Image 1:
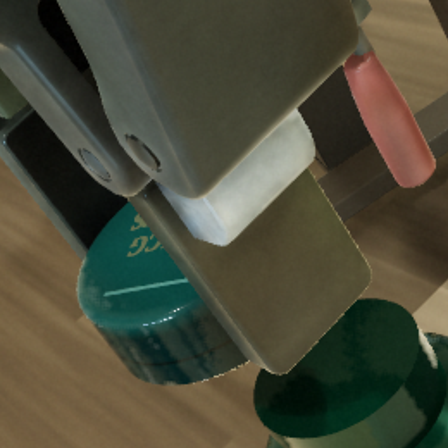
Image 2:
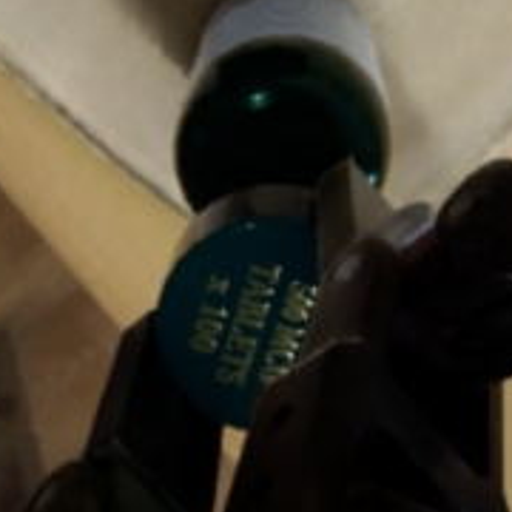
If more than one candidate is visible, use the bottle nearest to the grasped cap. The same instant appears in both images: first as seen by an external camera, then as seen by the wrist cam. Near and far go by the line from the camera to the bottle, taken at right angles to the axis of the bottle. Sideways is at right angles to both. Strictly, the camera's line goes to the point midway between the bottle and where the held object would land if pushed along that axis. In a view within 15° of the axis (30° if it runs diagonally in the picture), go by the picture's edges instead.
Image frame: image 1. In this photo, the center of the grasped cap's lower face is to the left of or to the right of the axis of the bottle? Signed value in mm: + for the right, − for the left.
-7.5

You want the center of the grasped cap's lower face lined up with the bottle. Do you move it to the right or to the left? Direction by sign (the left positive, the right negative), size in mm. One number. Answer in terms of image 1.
-7.5

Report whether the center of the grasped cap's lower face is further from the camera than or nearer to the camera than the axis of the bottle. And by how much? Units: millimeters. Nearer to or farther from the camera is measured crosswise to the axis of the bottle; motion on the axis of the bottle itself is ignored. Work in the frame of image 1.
3.4 mm further

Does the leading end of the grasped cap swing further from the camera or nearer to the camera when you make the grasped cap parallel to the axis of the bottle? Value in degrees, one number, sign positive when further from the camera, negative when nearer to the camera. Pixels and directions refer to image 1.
1
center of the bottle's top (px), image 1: [334, 365]
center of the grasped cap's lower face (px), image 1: [227, 292]
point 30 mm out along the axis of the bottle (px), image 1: [249, 237]
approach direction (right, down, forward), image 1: [0.46, 0.68, 0.57]
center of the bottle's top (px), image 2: [282, 194]
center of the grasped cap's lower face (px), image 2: [277, 287]
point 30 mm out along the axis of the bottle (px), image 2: [279, 266]
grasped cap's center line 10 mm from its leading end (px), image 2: [274, 317]
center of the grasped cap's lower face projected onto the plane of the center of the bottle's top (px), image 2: [279, 233]
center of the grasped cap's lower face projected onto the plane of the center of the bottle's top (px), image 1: [289, 380]
